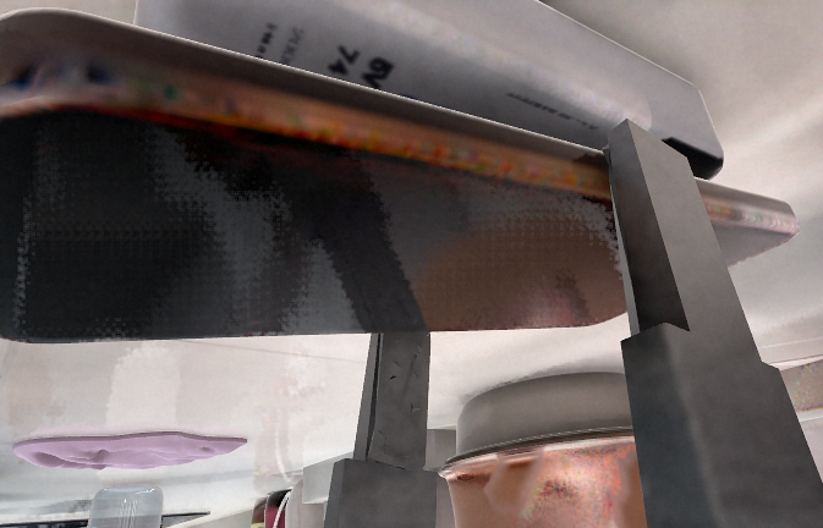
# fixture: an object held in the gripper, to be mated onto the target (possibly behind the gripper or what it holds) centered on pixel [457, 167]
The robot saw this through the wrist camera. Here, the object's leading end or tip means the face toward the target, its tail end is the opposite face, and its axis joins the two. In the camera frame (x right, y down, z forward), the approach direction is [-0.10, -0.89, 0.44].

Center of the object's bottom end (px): (472, 240)
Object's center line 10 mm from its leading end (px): (481, 281)
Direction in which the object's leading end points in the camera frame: [-0.21, -0.91, 0.35]
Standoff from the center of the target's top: 25.5 mm
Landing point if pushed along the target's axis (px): (461, 148)
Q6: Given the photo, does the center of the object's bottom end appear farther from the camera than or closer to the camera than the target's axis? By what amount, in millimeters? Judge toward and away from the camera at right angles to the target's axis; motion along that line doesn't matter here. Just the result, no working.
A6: Closer, 7.6 mm
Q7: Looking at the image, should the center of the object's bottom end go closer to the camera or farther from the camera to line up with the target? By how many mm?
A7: Farther, 7.6 mm
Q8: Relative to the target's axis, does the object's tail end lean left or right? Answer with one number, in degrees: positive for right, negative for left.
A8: 5.8
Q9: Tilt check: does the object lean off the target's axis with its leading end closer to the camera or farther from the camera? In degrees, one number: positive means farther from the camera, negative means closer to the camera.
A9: -5.4
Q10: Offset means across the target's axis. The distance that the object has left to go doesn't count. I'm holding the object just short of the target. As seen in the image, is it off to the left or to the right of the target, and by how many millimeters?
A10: To the right, 1.6 mm
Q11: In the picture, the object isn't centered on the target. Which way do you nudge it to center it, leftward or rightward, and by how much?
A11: Leftward, 1.6 mm
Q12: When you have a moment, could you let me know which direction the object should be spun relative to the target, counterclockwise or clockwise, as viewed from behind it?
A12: Counterclockwise
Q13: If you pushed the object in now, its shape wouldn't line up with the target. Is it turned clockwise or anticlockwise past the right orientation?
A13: It's turned clockwise past it.
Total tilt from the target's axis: 7.9°
